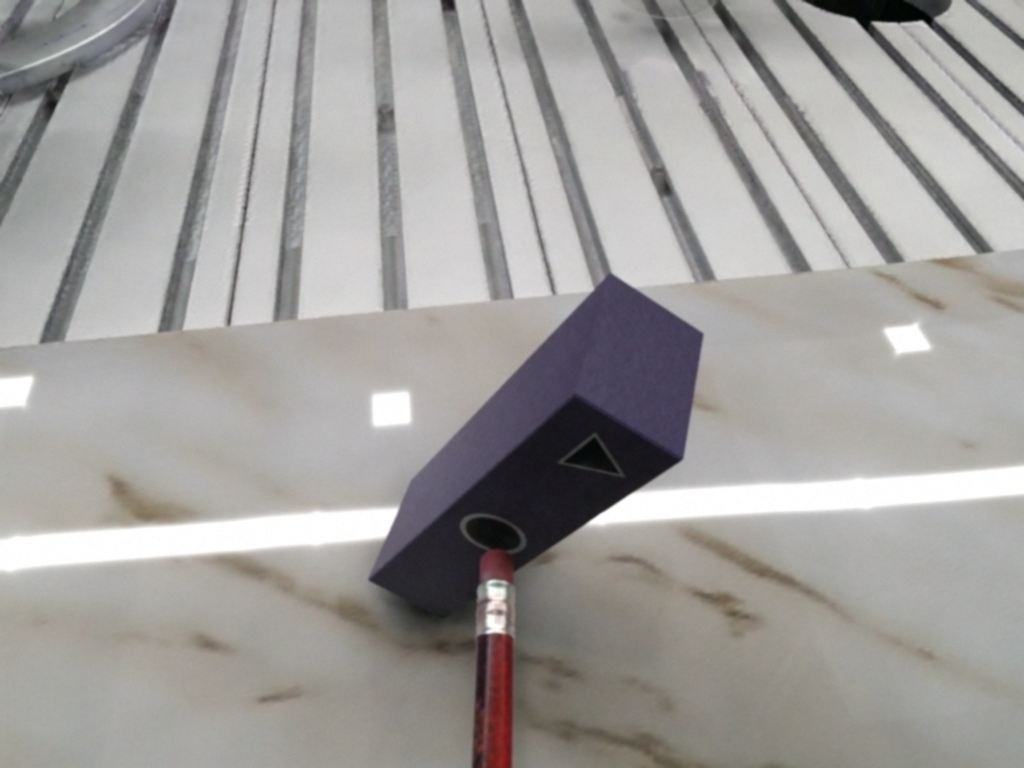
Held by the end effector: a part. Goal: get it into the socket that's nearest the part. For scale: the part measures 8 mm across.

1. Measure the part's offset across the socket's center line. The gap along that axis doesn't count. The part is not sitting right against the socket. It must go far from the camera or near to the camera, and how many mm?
Near to the camera, by 1.7 mm.
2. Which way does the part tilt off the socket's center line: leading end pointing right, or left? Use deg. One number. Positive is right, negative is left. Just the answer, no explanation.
-14
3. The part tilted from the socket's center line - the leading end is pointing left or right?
left
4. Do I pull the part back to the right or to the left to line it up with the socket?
left
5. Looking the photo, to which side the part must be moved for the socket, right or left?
Left
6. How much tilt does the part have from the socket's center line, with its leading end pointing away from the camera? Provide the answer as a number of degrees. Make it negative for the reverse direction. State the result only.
3
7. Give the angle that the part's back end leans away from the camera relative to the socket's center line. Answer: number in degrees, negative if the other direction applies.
-3
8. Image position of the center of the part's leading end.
(497, 556)
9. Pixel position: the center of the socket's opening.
(493, 534)
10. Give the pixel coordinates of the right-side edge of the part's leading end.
(513, 557)
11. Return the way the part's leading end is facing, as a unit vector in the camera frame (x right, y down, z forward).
[0.01, -0.74, 0.67]
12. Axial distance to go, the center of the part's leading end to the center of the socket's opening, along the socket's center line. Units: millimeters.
3.8 mm
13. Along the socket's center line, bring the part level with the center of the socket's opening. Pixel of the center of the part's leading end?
(502, 541)
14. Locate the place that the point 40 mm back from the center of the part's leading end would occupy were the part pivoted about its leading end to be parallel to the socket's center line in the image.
(437, 740)
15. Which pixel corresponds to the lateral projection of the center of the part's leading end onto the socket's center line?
(488, 548)
